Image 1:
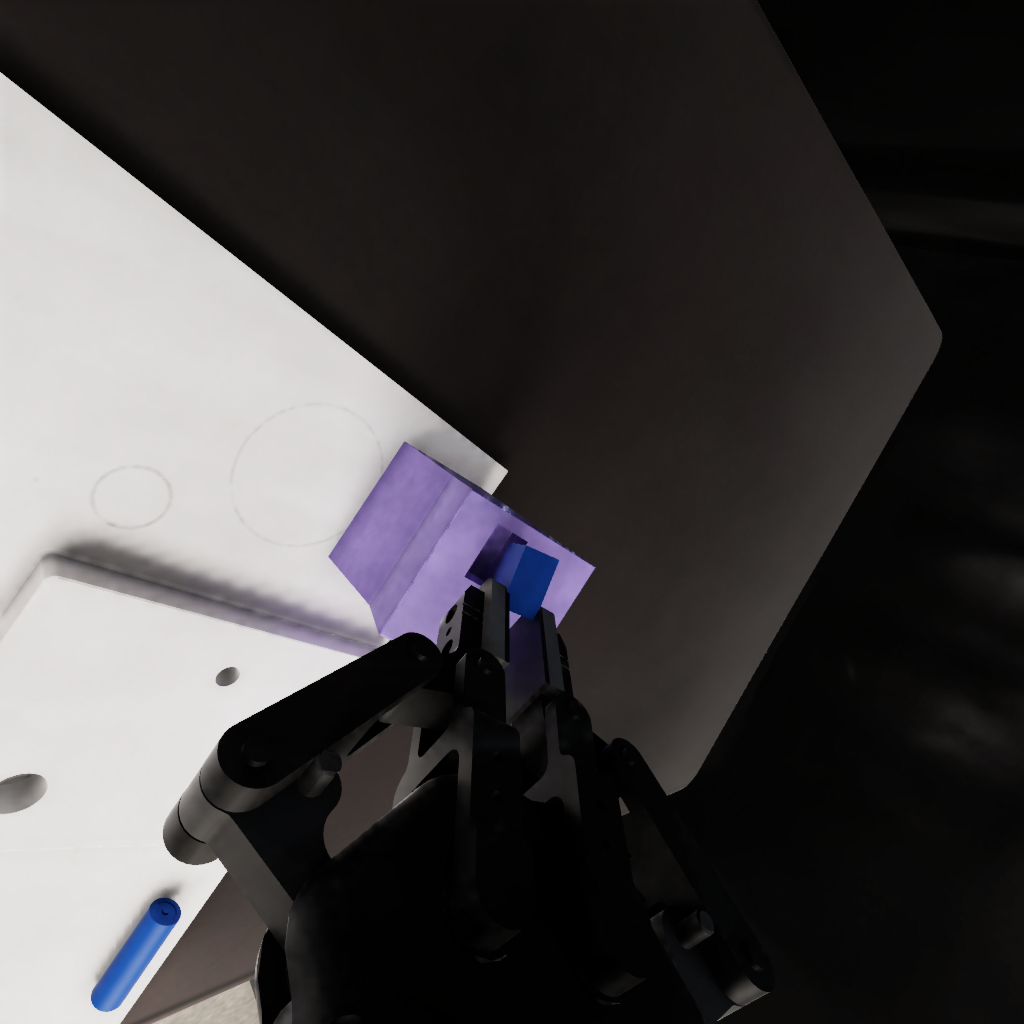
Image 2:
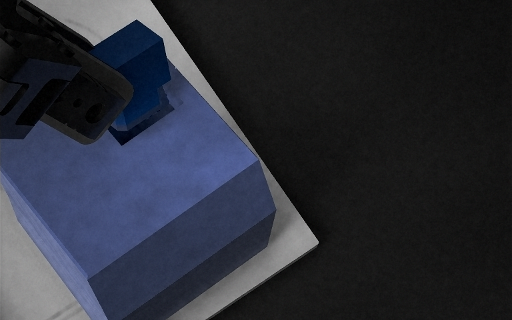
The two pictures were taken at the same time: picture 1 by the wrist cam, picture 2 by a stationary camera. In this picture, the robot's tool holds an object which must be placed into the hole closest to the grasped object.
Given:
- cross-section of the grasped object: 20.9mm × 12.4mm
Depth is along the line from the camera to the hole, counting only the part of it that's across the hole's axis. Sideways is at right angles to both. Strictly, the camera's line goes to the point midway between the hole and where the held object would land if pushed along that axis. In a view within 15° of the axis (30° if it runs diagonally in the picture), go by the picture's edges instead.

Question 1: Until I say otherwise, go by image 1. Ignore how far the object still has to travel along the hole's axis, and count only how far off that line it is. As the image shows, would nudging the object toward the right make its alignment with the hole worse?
Yes

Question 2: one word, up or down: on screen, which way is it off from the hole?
down

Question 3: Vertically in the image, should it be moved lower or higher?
Higher

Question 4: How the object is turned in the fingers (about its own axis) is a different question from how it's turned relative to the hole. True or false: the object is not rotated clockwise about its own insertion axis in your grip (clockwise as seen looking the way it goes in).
True

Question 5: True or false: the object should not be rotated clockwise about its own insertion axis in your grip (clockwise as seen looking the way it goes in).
False

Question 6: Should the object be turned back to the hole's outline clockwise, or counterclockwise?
clockwise

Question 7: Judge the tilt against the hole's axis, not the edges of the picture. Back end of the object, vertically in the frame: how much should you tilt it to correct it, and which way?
12°, down

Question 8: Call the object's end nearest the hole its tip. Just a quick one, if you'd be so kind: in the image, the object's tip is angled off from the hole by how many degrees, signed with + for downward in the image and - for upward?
+12°
